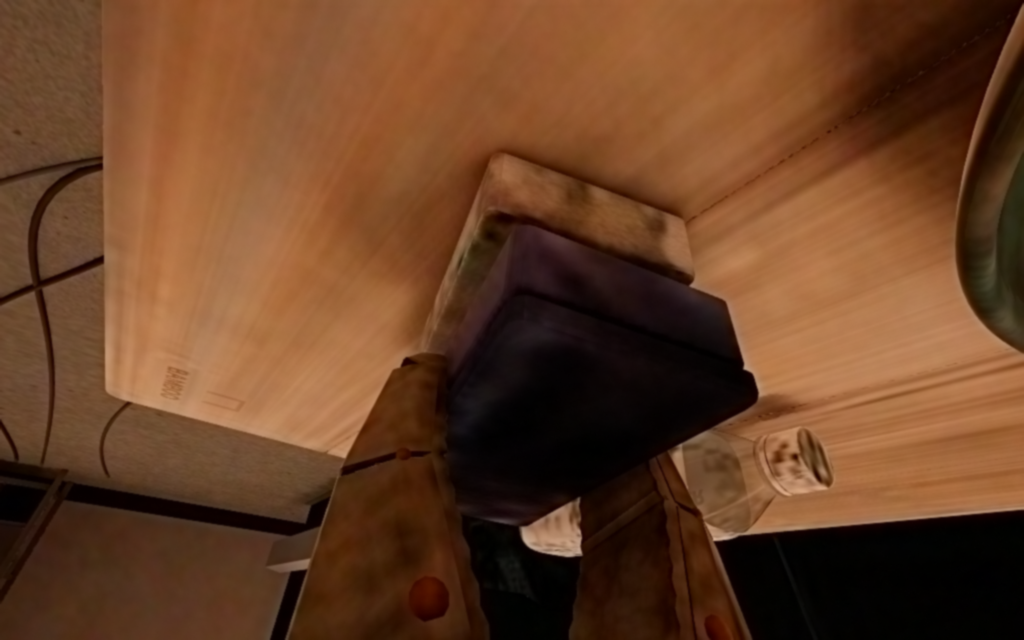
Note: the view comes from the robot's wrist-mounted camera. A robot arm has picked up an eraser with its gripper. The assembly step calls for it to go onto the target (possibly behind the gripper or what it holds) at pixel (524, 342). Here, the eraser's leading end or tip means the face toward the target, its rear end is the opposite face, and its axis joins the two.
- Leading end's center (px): [524, 381]
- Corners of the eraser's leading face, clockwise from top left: [518, 215], [730, 298], [526, 460], [402, 430]
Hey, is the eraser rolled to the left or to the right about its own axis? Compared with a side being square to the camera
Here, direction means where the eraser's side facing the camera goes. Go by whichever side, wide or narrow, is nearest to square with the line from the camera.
Right
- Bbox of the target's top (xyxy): [409, 205, 704, 413]
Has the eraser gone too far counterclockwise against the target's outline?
No
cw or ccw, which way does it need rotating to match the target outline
ccw
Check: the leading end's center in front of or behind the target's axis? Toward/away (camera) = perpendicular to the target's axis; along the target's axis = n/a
Behind
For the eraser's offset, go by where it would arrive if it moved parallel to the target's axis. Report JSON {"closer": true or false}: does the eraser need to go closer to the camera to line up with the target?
{"closer": true}
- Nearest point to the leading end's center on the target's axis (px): [522, 374]
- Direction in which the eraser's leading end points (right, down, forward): [0.08, -0.78, 0.63]
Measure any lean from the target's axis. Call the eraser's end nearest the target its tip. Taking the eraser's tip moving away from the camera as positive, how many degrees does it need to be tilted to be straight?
-4°
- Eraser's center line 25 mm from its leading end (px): [519, 451]
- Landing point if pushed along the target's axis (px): [526, 349]
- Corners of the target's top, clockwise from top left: [485, 205], [704, 278], [544, 413], [409, 384]
